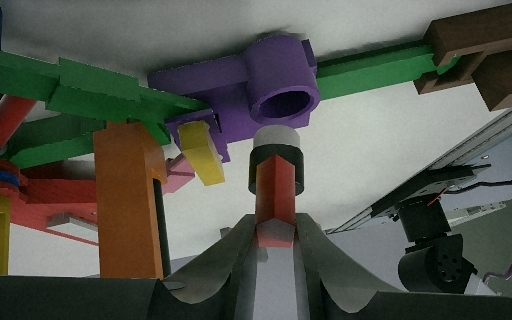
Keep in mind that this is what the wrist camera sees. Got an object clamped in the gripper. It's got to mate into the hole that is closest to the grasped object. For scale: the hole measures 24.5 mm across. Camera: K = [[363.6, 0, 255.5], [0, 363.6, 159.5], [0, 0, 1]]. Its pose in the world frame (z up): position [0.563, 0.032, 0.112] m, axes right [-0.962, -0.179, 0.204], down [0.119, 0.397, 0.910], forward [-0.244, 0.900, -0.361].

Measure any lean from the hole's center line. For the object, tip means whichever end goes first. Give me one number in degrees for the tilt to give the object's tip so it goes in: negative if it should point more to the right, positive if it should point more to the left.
+12.9°
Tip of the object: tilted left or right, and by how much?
Right by 12.9°
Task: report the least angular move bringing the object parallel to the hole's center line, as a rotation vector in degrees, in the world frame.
[-1, -14, 0]
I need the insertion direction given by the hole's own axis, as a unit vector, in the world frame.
[0.00, 0.00, -1.00]
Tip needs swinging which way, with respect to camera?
Toward the camera.
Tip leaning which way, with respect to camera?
Away from the camera.
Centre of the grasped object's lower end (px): (276,134)
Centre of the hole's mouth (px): (285,107)
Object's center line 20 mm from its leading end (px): (276,175)
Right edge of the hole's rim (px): (313,99)
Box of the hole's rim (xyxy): [257, 91, 313, 121]
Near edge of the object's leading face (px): (273,123)
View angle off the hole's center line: 62.0°
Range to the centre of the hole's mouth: 17.2 cm
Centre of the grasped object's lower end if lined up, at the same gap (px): (291,131)
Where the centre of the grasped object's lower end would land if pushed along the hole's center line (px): (270,110)
